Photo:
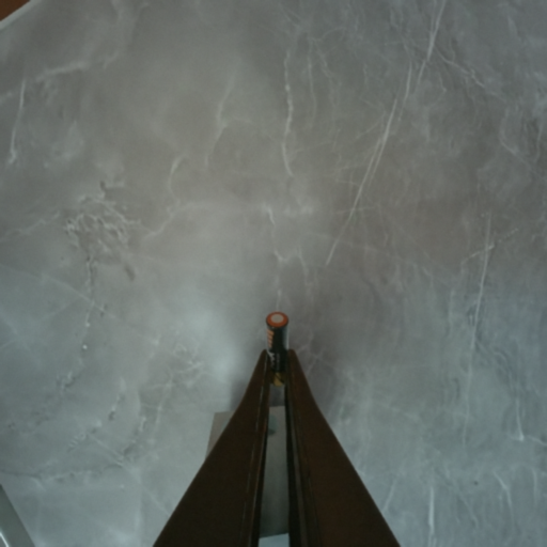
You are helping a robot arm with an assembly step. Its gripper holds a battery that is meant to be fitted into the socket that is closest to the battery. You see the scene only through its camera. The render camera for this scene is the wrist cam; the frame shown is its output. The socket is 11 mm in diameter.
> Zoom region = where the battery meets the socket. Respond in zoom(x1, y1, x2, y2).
zoom(200, 310, 360, 470)
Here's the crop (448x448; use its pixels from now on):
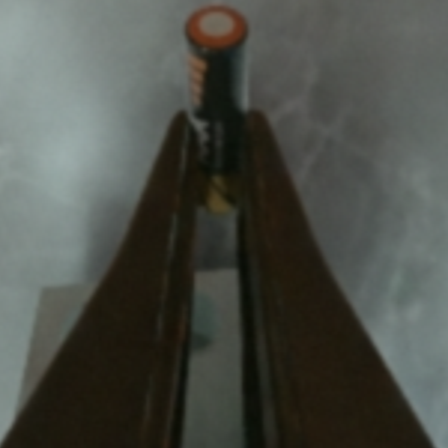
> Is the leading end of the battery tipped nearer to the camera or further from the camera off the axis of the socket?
Further
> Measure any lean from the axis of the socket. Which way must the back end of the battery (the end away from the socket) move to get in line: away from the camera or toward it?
Away from the camera
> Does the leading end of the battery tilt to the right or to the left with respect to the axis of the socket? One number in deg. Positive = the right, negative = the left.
1
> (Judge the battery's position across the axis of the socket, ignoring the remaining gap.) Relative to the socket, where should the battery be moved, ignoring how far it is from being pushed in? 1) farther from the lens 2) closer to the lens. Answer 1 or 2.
2
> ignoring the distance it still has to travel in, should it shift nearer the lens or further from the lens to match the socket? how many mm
nearer the lens, 5 mm
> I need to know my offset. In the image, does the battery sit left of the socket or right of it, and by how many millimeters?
Right of it, 4 mm
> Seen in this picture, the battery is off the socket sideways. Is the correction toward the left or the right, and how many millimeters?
Toward the left, 4 mm
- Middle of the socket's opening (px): [193, 319]
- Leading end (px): [217, 194]
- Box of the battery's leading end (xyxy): [192, 169, 242, 220]
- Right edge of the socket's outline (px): [219, 320]
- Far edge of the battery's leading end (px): [217, 169]
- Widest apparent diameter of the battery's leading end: 51 px
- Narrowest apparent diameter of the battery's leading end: 50 px
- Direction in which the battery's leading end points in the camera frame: [0.01, 0.88, 0.47]
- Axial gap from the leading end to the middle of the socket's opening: 27 mm
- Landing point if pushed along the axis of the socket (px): [214, 291]
